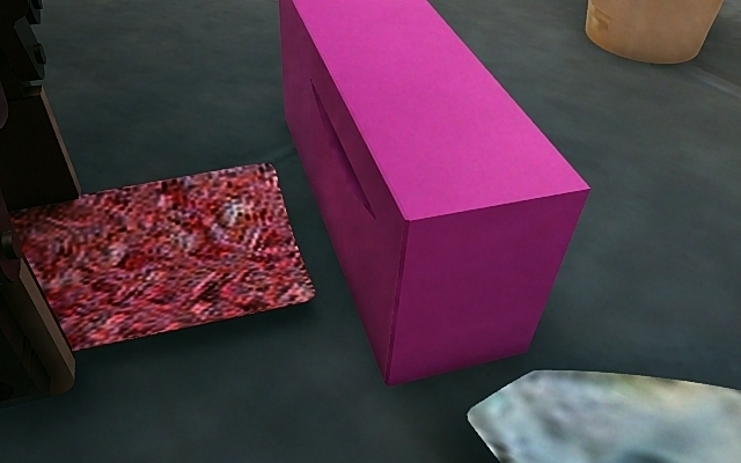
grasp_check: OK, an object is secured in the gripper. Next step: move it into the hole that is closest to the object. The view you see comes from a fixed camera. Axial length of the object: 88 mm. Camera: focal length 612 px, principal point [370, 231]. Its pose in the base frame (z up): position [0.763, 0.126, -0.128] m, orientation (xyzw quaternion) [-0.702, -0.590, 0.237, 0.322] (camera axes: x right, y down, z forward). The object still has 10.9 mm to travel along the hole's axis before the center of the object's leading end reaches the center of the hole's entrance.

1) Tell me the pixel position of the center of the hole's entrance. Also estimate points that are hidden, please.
[338, 152]

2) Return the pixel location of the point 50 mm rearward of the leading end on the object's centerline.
[100, 267]

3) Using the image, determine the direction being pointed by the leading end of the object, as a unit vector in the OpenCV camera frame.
[0.95, -0.19, 0.25]

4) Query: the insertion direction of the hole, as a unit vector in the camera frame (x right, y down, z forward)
[0.95, -0.17, 0.25]

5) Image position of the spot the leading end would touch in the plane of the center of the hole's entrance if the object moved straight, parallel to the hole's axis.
[332, 223]

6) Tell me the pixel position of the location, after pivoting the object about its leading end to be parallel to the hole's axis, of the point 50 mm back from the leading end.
[99, 263]

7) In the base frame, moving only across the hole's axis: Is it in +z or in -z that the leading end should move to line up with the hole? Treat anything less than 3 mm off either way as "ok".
+z

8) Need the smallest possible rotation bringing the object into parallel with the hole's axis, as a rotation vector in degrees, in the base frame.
[-1, 0, -1]

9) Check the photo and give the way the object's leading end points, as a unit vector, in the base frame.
[-0.12, 0.99, 0.02]

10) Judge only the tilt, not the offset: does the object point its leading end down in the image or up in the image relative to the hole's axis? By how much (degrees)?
Up, 1°

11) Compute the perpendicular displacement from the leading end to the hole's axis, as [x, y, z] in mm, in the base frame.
[4.9, 0.6, 27.5]

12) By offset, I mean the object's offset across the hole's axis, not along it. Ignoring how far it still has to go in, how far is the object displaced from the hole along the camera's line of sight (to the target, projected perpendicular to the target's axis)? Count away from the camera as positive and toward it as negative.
+22 mm

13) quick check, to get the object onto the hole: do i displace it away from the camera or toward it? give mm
toward the camera, 22 mm

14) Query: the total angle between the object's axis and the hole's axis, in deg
1°
